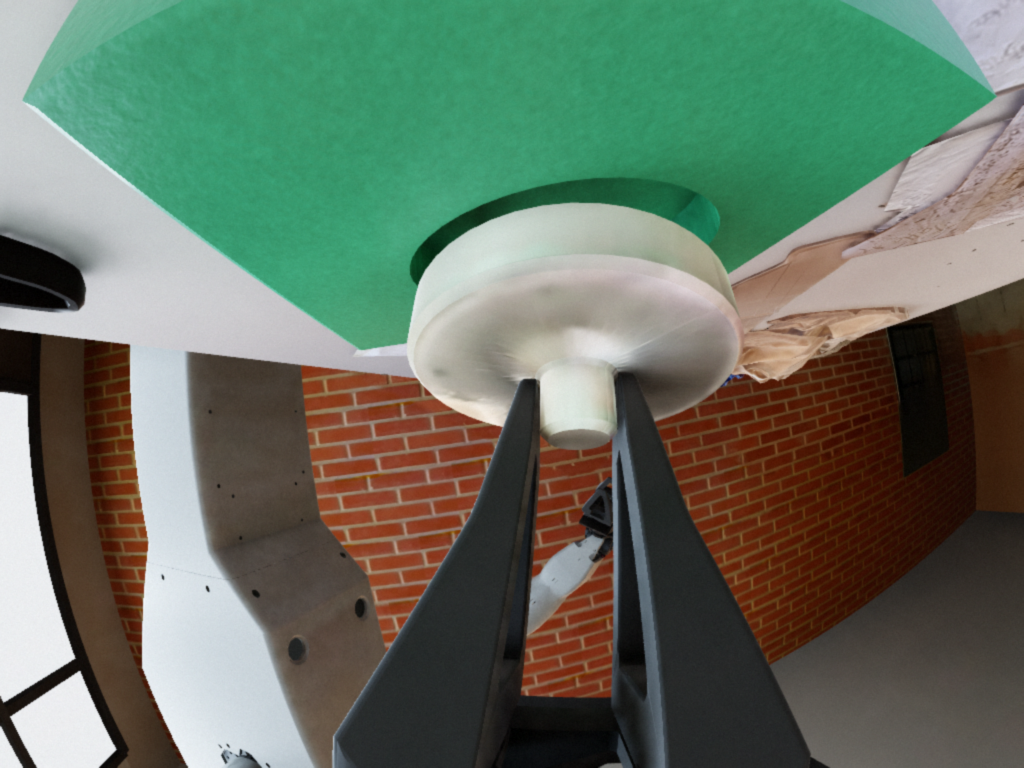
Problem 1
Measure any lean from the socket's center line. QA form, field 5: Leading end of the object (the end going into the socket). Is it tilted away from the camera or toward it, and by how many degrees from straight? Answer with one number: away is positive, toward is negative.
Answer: 23°

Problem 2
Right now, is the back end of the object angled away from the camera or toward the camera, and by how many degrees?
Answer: Toward the camera, 23 degrees

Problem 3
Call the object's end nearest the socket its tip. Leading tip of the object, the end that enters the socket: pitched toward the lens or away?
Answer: Away

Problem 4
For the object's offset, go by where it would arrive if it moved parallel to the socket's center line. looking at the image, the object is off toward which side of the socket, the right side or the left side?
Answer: the left side

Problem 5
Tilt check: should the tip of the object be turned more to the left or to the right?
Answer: left

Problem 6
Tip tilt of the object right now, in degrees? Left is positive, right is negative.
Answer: -6°
